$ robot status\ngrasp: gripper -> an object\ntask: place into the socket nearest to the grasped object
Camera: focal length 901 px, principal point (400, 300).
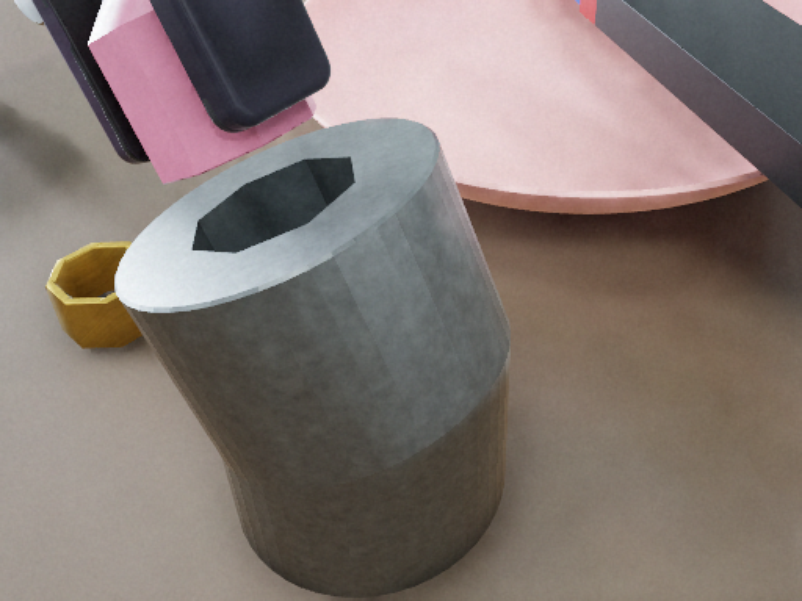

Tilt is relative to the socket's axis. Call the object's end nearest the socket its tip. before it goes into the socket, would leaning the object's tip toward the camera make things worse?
yes
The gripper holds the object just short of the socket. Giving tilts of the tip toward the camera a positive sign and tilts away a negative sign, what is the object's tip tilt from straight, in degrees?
+10°
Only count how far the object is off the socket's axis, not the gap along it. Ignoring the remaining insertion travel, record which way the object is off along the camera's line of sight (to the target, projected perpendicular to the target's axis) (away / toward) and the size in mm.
Toward, 3 mm
